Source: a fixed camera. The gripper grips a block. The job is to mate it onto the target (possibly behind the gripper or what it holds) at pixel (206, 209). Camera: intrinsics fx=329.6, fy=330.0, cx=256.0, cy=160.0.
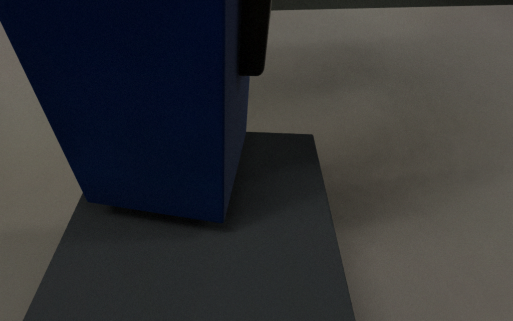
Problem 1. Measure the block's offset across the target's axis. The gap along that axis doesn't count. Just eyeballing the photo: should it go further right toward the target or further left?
It should go further right.
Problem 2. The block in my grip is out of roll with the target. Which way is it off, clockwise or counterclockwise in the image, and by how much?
Clockwise, by 9°.
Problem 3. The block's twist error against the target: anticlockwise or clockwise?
The twist error is clockwise.
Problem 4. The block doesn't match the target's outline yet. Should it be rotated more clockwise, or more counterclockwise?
It should be rotated more counterclockwise.
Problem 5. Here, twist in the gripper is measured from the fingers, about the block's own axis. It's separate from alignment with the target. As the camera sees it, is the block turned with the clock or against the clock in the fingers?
with
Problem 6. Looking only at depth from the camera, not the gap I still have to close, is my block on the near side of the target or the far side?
It's on the far side.
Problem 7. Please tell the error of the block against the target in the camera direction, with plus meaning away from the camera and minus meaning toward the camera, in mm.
+15.3 mm
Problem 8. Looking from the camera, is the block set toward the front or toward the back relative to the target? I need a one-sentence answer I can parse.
It is set toward the back.
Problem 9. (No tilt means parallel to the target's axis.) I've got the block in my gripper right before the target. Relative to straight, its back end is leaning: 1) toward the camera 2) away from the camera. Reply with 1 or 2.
1
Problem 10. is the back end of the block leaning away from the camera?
no
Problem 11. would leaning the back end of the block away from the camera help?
yes
